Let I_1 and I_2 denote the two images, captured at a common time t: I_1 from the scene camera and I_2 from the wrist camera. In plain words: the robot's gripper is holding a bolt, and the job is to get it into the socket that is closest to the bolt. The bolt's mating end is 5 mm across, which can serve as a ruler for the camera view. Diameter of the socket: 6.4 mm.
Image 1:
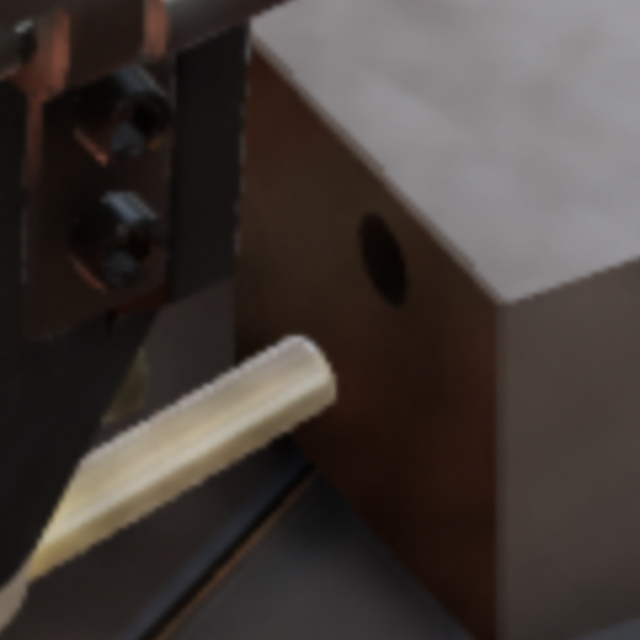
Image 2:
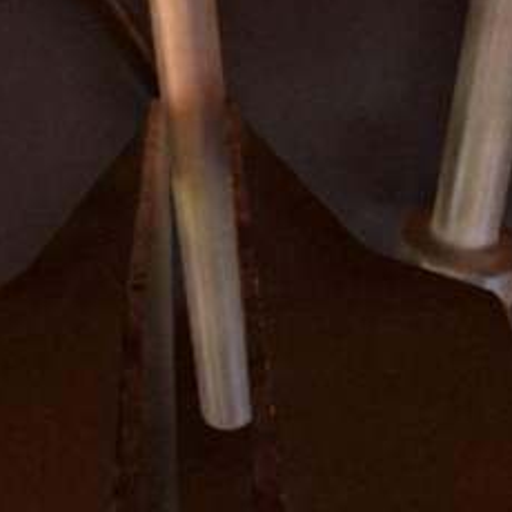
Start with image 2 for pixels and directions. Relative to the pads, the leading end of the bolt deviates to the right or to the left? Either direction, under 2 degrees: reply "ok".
ok
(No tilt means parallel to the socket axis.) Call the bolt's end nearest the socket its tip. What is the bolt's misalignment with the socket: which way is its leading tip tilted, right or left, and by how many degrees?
Right, 9 degrees
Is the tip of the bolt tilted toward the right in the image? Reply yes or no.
yes
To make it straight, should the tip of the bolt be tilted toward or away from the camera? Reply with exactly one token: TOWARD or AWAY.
AWAY
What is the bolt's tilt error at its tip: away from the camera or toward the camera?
The tip is off by 6° toward the camera.
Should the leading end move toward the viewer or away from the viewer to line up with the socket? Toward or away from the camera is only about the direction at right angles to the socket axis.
toward
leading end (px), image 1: (315,367)
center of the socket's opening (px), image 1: (383,260)
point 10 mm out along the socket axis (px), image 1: (244,307)
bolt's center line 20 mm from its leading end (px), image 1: (56,519)
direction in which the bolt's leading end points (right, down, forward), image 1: [0.80, -0.47, 0.38]
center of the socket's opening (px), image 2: (281,488)
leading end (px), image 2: (229,412)
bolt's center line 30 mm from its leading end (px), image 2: (194,107)
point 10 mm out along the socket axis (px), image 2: (289,410)
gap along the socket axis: 7.5 mm
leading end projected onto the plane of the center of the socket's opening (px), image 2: (225,470)
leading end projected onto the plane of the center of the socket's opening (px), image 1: (419,332)
